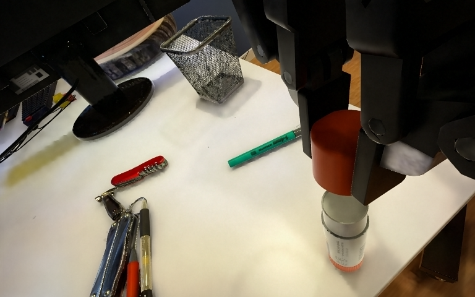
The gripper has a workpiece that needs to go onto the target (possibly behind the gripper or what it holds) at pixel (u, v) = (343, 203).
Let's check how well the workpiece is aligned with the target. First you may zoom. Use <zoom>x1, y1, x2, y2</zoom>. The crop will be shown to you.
<zoom>270, 120, 430, 280</zoom>
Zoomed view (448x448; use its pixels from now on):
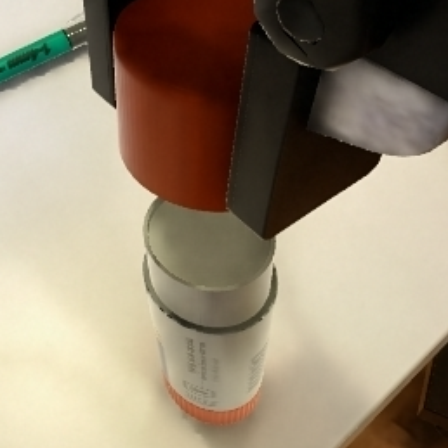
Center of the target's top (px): (206, 232)
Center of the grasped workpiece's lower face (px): (206, 142)
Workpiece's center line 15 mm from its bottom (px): (211, 78)
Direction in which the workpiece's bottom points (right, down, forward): [0.26, 0.70, 0.66]
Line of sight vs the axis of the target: 26°
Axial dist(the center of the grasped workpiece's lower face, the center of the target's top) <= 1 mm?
No
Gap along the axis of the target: 31.9 mm
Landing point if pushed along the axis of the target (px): (208, 230)
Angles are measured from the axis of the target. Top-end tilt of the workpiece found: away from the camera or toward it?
The top end is tilted 6° away from the camera.
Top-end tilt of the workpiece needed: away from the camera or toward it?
The top end needs tilting 6° toward the camera.
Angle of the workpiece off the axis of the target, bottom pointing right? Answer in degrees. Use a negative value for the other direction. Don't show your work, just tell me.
-3
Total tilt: 7°
